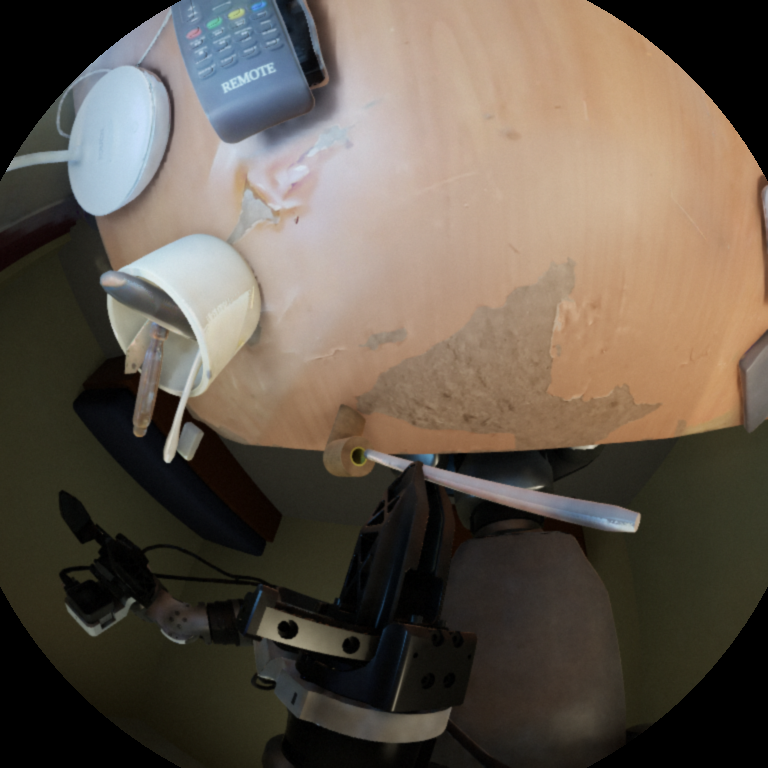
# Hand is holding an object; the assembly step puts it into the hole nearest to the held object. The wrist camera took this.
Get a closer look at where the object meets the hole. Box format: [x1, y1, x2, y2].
[330, 410, 430, 510]
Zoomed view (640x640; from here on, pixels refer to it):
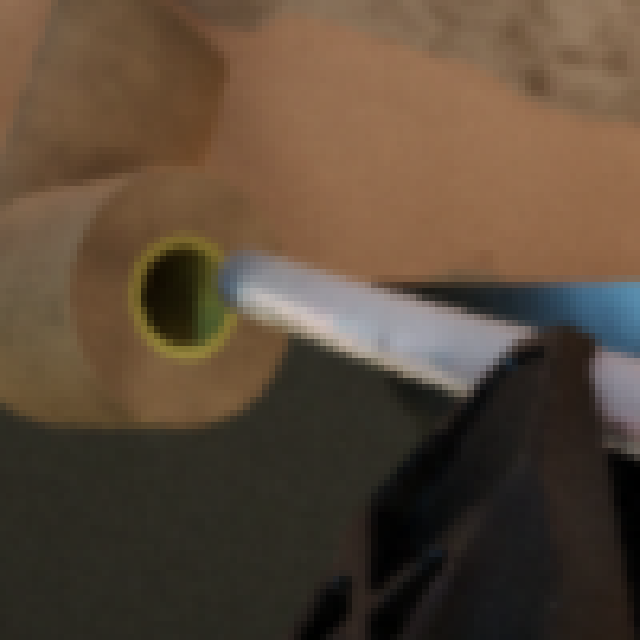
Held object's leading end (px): (246, 281)
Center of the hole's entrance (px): (185, 297)
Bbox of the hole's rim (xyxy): [140, 246, 229, 348]
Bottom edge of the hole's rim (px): (191, 348)
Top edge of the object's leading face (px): (244, 248)
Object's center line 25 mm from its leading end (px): (342, 313)
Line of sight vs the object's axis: 23 deg
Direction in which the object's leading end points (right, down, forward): [-0.42, 0.09, 0.90]
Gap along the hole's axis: 2.6 mm
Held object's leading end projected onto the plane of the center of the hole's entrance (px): (233, 282)
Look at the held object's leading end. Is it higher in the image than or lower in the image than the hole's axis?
Higher
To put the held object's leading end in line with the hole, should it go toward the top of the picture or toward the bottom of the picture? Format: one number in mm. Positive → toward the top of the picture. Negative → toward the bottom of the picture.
-1.1
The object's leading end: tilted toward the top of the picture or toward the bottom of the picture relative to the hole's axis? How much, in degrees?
Up, 10 deg
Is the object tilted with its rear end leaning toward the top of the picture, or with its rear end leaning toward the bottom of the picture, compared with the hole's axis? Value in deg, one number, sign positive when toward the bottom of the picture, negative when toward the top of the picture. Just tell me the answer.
10
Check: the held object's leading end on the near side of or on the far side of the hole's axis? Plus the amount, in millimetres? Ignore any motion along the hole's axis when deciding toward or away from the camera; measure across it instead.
Far side, 6.2 mm
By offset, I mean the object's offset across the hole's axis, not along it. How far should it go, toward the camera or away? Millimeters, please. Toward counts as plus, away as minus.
+6.2 mm
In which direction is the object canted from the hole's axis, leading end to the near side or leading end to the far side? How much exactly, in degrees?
Far side, 11 deg
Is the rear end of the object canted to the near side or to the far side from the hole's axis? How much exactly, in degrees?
Near side, 11 deg
